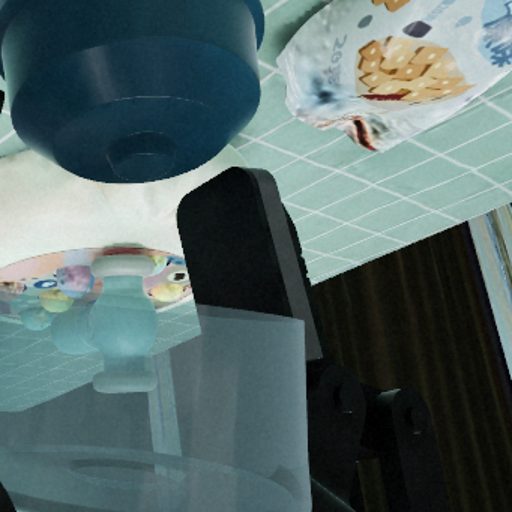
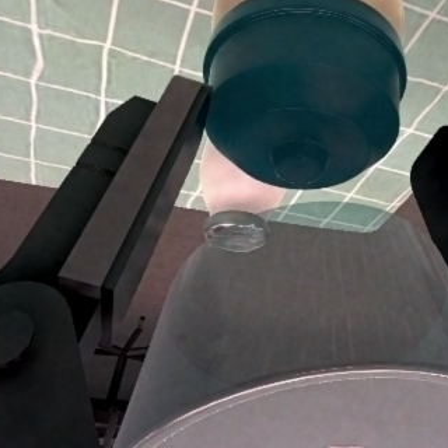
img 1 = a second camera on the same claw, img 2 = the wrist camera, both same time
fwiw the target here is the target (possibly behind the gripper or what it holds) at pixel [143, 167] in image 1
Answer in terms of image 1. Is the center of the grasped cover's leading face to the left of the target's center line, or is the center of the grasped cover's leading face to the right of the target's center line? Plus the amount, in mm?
Left, 2.2 mm
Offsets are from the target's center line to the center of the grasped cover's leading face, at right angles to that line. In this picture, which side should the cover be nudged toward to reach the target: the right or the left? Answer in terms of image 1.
It should be nudged toward the right.
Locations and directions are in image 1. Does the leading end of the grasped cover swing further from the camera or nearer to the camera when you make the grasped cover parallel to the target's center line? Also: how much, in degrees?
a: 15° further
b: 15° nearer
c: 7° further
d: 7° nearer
a
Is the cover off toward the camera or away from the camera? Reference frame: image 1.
toward the camera
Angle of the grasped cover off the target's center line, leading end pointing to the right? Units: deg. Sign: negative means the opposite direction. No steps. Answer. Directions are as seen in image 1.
+13
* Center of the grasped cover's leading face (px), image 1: [144, 304]
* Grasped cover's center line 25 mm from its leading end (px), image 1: [125, 473]
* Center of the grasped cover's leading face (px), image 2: [312, 308]
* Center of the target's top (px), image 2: [299, 172]
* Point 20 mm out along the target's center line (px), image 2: [293, 273]
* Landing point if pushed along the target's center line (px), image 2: [316, 178]
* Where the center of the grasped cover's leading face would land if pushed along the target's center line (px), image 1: [128, 159]
